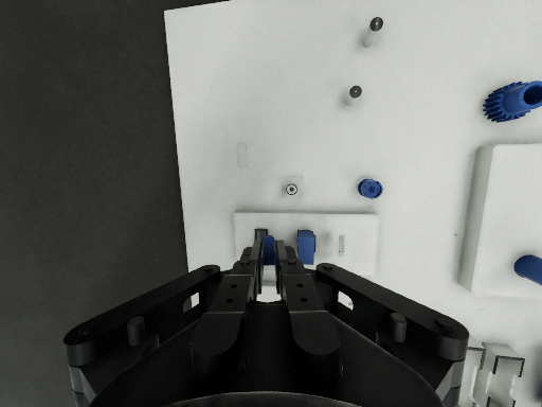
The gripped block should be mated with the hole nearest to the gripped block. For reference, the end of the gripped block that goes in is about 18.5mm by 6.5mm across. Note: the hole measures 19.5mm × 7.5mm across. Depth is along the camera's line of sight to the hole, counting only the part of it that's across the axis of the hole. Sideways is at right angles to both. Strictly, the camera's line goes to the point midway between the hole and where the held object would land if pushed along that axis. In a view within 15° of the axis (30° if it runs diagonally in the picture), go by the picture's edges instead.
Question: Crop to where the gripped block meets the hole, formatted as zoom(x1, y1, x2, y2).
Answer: zoom(210, 190, 320, 300)
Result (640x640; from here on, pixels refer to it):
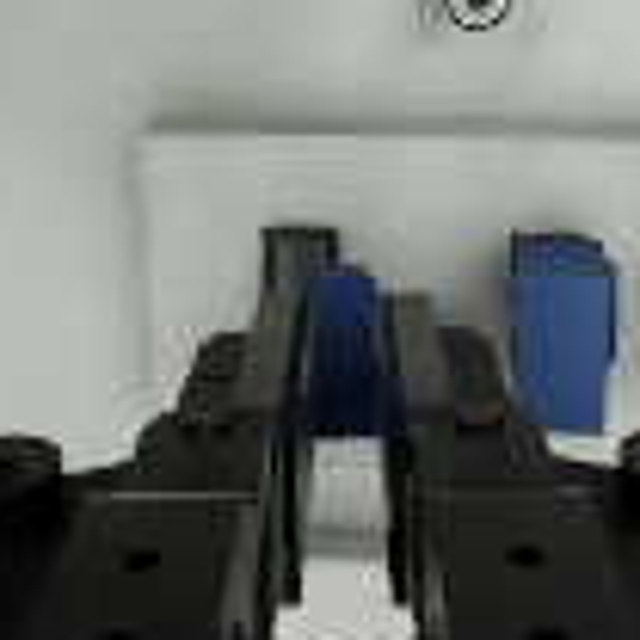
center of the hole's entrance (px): (302, 304)
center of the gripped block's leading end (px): (346, 326)
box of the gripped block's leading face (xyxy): [323, 264, 368, 387]
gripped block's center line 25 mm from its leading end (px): (341, 398)
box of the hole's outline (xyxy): [274, 239, 329, 368]
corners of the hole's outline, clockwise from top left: (274, 239), (326, 240), (329, 368), (278, 366)
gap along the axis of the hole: 1.3 mm
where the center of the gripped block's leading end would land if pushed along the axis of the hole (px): (347, 323)
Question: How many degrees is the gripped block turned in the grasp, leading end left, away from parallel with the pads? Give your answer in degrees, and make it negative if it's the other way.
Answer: -1
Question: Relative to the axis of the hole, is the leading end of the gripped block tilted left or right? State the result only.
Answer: left
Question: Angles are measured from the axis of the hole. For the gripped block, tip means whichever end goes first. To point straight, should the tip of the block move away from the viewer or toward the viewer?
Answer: toward
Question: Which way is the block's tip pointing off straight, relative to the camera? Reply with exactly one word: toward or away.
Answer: away
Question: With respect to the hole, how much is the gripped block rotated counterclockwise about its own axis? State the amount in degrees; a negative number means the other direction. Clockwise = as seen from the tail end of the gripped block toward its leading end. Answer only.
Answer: -1
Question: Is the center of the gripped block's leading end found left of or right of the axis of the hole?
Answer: right
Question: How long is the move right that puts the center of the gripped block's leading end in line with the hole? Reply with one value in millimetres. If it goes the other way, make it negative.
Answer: -7.1
